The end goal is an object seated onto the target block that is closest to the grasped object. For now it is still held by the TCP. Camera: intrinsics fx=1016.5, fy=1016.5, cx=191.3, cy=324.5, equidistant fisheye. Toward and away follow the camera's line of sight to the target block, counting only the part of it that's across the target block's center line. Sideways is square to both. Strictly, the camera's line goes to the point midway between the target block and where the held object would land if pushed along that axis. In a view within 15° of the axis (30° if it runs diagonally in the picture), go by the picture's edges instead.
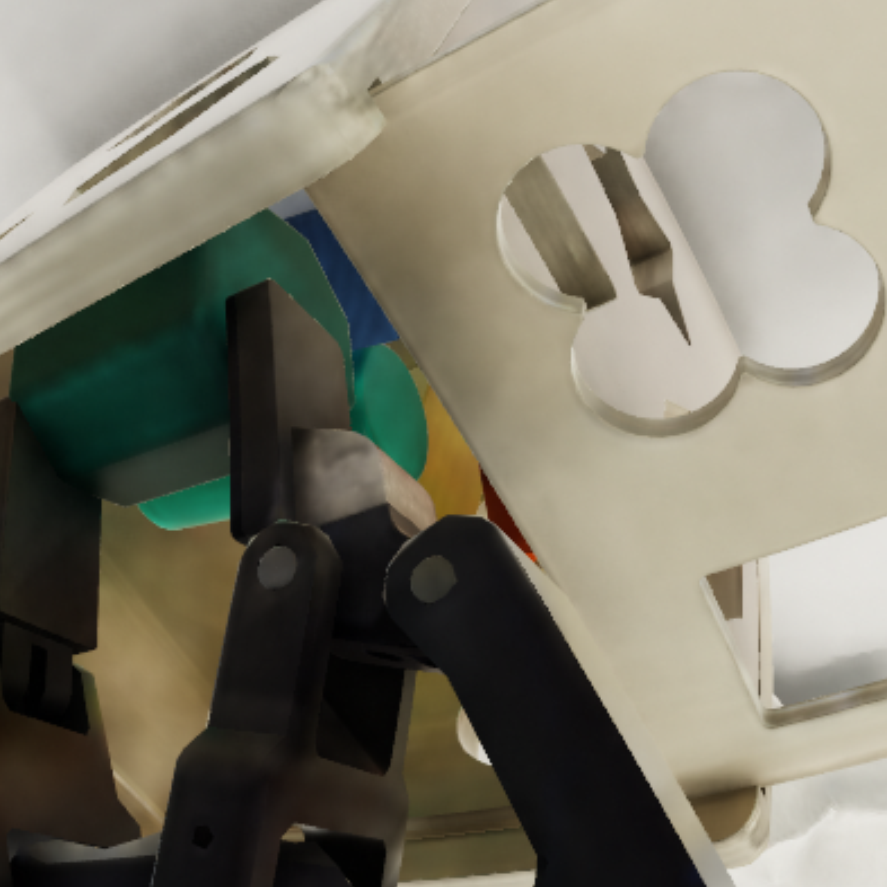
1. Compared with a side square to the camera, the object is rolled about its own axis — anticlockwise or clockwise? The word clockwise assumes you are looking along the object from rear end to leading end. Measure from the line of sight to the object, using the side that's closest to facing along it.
Clockwise
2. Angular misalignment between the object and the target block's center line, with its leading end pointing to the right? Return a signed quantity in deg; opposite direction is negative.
10
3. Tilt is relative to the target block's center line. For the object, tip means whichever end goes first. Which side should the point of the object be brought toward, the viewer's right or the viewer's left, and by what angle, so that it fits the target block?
The viewer's left, 10°
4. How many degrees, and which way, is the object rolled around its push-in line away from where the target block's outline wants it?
8° counterclockwise.
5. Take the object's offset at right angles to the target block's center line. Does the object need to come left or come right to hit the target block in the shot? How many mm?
Right, 7 mm
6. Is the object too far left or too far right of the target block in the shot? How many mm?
Left, 7 mm
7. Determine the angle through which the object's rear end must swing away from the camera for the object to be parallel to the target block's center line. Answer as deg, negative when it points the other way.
6
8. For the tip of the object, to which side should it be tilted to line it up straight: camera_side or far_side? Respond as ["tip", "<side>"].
["tip", "camera_side"]
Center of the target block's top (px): (303, 291)
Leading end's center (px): (235, 320)
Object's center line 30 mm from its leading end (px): (147, 384)
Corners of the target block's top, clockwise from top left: (205, 242), (343, 201), (403, 343), (267, 372)
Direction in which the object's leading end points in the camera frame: [0.48, -0.32, 0.82]
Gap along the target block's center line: 18 mm
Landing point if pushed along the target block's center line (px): (268, 275)
